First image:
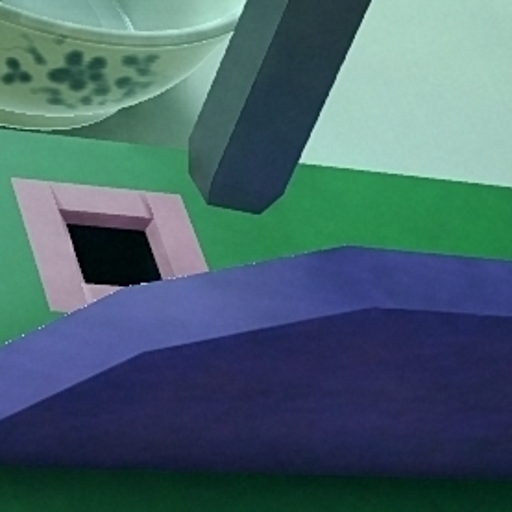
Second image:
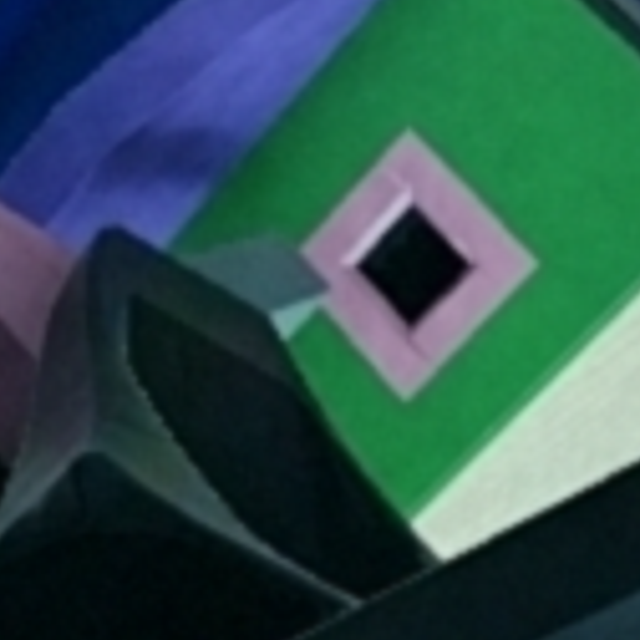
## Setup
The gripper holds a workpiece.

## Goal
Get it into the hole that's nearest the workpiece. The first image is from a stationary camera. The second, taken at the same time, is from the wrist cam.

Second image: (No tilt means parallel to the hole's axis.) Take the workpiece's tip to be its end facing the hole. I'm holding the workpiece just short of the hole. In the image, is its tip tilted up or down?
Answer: Up
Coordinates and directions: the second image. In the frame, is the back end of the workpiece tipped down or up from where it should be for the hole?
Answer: down
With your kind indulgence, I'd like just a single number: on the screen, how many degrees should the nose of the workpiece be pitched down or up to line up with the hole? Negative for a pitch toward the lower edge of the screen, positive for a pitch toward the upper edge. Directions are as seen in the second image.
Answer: -11°
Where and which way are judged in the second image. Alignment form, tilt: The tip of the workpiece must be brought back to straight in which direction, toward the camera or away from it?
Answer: The tip must be brought back 6° toward the camera.
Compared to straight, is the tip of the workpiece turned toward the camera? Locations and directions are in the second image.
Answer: No
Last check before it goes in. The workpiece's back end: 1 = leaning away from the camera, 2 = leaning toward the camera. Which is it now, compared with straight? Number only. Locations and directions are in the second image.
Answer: 2
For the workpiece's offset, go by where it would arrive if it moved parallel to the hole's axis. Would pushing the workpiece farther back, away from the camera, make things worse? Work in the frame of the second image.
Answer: Yes
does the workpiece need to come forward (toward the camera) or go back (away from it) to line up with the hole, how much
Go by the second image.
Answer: forward, 8.3 mm
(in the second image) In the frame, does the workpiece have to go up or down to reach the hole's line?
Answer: It has to go up in the frame.
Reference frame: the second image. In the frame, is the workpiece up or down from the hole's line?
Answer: It's down from the line in the frame.
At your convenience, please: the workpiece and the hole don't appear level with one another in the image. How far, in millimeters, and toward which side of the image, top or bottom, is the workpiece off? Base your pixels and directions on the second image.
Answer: Toward the bottom, 3.9 mm
